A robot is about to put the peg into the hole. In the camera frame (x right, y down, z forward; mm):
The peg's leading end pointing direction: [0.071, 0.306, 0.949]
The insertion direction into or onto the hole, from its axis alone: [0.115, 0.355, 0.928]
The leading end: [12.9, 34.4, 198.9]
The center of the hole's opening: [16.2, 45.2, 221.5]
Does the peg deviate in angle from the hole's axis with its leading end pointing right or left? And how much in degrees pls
3 degrees left

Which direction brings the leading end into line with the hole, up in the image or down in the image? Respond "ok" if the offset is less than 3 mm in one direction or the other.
ok

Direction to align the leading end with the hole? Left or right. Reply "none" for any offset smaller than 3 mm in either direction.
none

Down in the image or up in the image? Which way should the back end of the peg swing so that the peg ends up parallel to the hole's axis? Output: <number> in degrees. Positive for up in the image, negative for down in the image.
3
